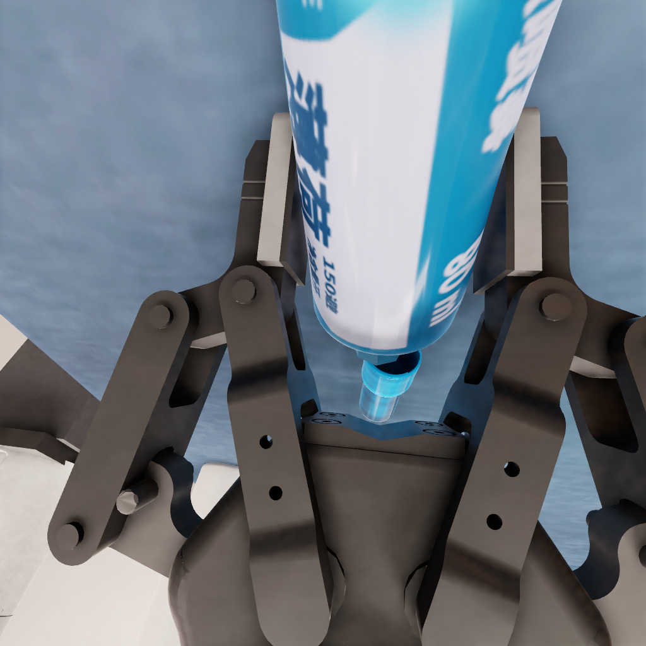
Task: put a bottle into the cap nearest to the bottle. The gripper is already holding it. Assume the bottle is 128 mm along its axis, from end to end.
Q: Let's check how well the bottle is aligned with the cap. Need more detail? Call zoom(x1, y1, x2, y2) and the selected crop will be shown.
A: zoom(240, 210, 490, 460)
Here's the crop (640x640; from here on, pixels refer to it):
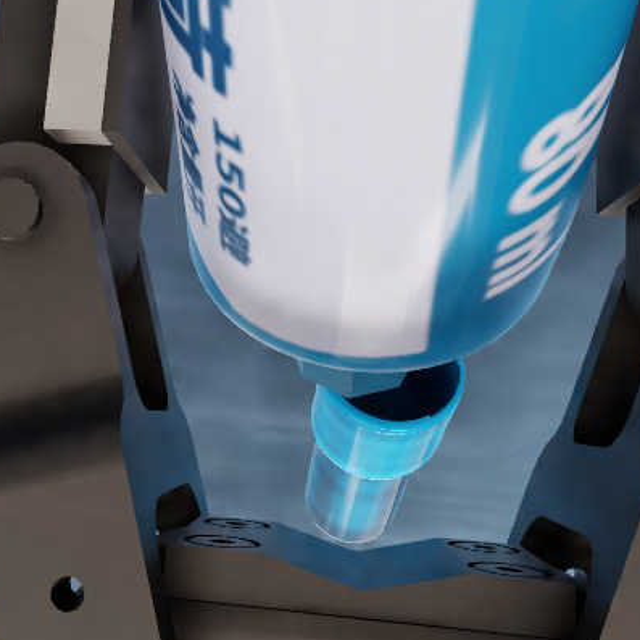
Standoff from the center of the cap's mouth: 10.2 mm
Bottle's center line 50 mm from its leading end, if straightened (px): (421,54)
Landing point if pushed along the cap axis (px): (344,382)
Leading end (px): (353,343)
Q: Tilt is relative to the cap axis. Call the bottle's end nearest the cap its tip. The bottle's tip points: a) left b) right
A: b
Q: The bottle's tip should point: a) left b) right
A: a
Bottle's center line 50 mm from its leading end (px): (381,52)
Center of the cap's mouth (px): (392,364)
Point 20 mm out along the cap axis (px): (417,282)
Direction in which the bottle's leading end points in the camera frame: [0.06, 0.64, 0.76]
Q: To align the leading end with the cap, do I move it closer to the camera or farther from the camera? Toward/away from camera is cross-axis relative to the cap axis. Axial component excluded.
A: Farther
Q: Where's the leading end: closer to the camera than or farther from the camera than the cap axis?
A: Closer
